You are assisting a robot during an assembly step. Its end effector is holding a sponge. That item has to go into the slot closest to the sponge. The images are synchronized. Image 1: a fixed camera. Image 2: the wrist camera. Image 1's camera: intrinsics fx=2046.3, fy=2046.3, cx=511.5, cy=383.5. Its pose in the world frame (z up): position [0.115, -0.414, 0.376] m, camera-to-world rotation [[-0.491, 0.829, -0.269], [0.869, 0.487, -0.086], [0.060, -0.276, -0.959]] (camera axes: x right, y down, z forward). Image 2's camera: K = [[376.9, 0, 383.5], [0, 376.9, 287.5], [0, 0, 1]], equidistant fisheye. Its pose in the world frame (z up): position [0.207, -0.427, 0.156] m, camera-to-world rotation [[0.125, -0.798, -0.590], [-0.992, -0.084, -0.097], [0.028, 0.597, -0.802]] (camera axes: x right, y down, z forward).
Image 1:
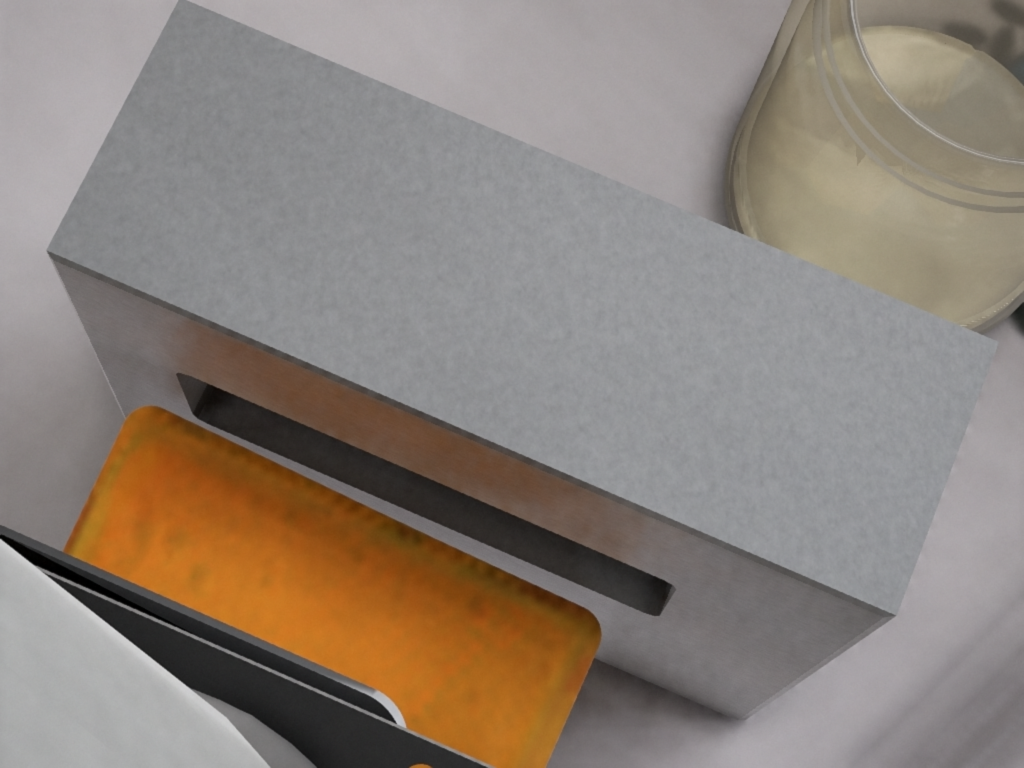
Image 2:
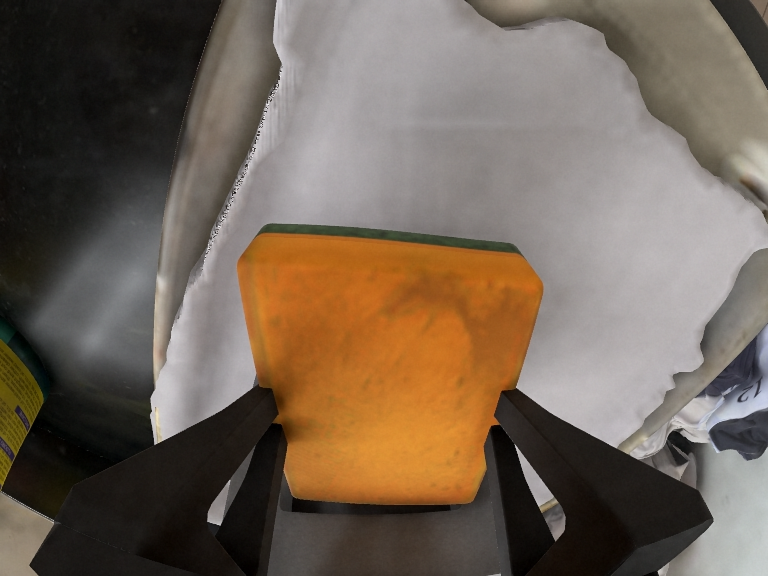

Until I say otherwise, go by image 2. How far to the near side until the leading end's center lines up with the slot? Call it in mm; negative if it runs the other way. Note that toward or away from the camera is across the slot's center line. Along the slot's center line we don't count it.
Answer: -0.6

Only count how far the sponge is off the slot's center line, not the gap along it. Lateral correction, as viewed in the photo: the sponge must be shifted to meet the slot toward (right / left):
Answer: Left

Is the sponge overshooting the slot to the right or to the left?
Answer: right

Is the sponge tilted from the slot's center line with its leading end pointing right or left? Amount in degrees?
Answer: 1° left

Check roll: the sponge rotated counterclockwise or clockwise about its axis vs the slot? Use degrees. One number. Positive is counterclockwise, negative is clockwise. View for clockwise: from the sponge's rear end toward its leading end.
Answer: -2

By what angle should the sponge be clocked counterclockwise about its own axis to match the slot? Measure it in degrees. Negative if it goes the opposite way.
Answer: +2

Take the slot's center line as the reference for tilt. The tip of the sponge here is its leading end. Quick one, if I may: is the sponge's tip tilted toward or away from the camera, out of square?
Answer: Toward
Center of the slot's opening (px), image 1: [424, 497]
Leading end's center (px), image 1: [375, 513]
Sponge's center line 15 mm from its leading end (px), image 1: [329, 609]
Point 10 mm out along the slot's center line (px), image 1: [395, 561]
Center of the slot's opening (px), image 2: [369, 487]
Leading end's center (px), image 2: [383, 483]
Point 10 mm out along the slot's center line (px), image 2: [369, 477]
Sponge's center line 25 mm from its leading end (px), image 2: [385, 450]
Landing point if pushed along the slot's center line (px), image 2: [382, 488]
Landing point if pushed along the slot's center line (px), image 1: [389, 481]

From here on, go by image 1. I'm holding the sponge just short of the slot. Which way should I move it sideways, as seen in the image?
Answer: Right.

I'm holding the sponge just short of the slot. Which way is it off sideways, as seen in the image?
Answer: Left.

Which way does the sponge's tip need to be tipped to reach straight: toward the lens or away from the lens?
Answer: Away from the lens, by 6°.

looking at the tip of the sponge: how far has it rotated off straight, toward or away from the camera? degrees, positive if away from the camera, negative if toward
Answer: -6°
